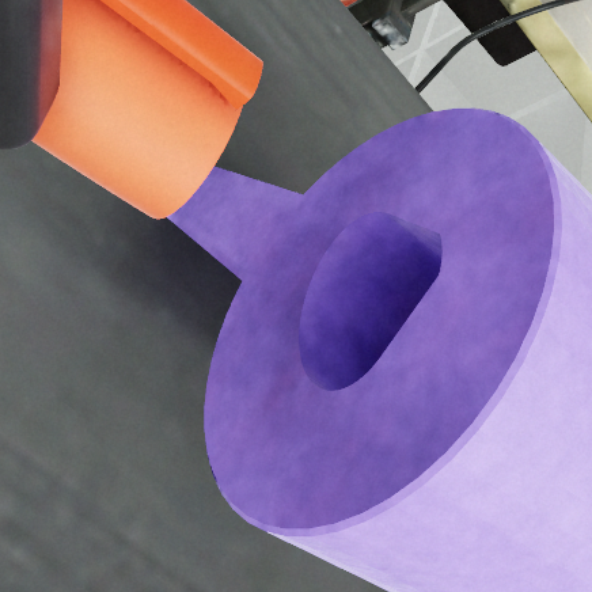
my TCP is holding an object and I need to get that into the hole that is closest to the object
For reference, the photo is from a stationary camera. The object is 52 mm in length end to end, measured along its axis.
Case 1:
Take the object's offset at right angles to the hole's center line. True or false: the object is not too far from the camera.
False
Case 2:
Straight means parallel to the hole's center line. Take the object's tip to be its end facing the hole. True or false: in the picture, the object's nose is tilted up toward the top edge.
True
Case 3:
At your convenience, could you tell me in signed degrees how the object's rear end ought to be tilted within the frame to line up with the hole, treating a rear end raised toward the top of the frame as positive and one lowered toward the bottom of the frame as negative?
+2°
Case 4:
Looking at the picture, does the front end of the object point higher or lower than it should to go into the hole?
higher
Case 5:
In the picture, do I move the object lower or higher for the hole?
Move it lower in the picture.
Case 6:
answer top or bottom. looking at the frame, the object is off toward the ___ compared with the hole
top
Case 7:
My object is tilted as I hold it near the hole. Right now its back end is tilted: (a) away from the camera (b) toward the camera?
a
